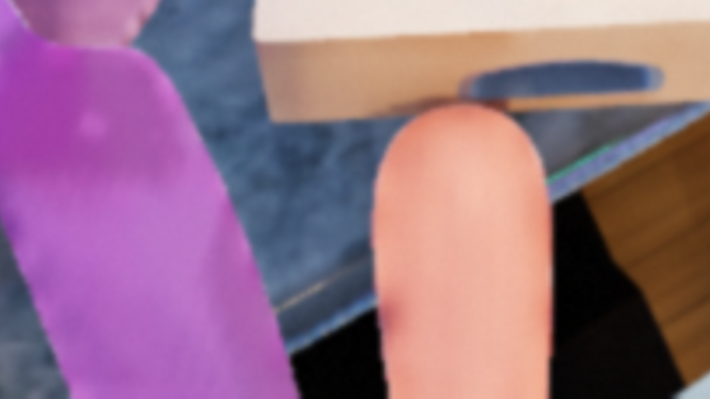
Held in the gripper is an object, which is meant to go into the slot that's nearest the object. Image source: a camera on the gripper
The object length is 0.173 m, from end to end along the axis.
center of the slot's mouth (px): [561, 78]
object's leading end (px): [460, 113]
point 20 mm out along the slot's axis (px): [579, 225]
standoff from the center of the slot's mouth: 1 mm
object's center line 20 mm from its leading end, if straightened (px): [469, 259]
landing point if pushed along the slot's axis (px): [459, 103]

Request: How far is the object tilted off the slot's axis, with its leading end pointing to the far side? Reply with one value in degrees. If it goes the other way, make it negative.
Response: 3.3

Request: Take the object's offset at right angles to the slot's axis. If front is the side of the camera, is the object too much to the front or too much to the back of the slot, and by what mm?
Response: Too much to the back, 4 mm.

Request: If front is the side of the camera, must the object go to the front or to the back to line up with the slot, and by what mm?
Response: To the front, 4 mm.

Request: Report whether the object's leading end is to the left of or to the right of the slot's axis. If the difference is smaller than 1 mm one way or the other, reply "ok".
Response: left

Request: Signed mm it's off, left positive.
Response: 14 mm
